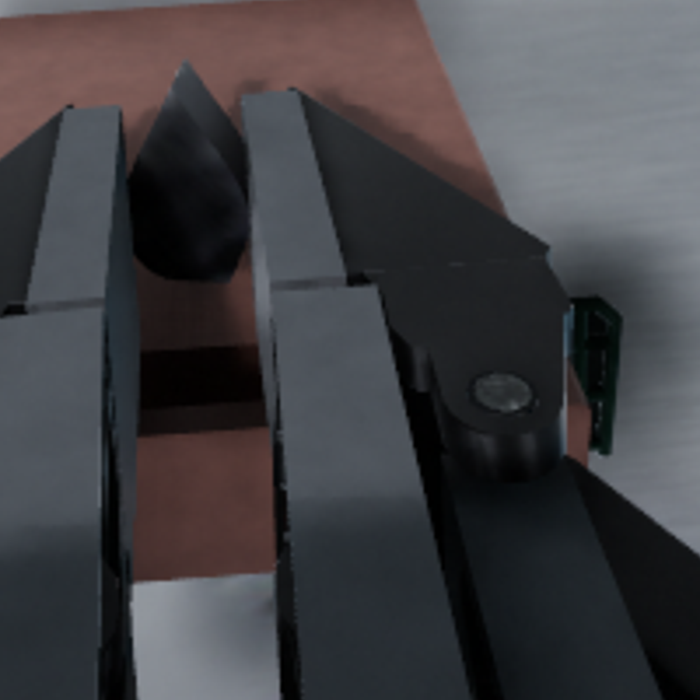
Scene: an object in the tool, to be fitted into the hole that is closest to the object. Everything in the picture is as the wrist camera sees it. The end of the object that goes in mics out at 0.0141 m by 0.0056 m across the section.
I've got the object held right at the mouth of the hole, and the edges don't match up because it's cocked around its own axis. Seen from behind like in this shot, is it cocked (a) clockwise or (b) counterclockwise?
a

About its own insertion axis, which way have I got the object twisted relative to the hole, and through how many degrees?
Clockwise, through 16 degrees.

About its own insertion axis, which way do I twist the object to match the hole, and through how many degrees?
Counterclockwise, through 16 degrees.

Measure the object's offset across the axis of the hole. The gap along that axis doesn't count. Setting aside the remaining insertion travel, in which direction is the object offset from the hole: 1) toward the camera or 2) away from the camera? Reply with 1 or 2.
2

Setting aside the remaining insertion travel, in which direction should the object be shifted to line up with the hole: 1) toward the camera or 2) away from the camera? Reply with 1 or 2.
1

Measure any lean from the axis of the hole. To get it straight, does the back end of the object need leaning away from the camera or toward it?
Away from the camera

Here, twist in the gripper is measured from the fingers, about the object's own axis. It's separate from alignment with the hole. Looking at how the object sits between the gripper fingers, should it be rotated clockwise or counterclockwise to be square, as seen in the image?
Counterclockwise
